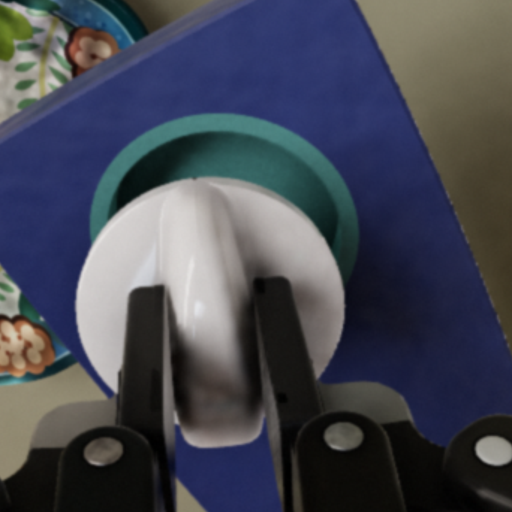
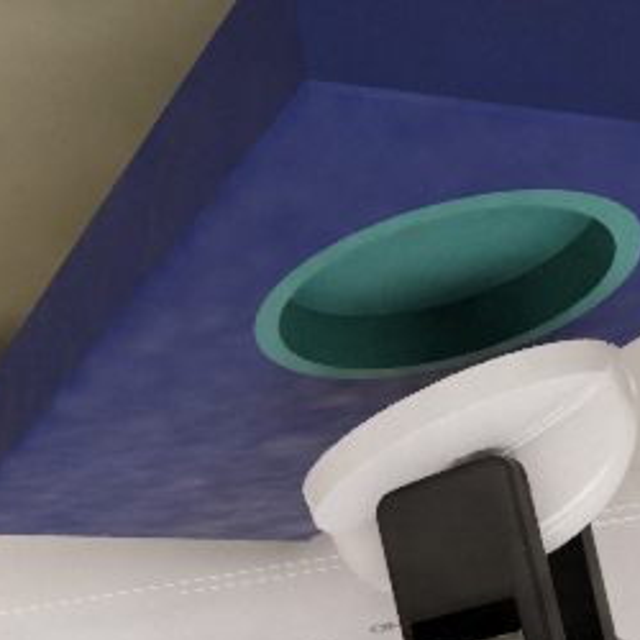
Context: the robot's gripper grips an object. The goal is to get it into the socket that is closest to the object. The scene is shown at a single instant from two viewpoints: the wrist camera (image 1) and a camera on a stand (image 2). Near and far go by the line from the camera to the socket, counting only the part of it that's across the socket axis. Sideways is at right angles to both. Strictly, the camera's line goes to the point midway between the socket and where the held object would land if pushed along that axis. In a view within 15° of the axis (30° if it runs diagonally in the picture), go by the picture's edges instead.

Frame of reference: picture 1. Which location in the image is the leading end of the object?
[210, 303]
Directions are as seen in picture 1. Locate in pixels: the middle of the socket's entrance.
[222, 240]
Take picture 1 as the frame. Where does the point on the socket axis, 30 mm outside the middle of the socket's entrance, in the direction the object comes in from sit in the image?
[209, 322]
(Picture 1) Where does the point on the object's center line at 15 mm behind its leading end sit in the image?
[211, 339]
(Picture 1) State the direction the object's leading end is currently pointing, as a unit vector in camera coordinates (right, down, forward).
[0.00, -0.37, 0.93]
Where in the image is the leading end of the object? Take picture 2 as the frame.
[456, 431]
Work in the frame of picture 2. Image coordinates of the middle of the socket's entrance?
[439, 297]
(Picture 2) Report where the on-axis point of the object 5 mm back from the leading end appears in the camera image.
[468, 459]
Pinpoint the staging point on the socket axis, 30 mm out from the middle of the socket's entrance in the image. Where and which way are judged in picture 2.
[465, 469]
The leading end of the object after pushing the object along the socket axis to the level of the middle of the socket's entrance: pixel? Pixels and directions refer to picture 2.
[436, 296]
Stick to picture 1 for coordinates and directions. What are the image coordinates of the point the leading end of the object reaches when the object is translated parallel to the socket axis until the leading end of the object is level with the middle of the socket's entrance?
[220, 241]
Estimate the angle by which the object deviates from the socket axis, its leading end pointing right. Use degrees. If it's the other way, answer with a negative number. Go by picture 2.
-13
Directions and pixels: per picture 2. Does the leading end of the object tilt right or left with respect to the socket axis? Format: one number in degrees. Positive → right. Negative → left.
-13
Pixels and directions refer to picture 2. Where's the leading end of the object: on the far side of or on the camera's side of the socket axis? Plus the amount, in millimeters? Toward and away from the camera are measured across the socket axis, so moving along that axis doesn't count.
0 mm
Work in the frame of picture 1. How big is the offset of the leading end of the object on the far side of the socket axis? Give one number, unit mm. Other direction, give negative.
0
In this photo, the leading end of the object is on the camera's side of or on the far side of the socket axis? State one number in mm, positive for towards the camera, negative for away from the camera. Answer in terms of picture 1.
0
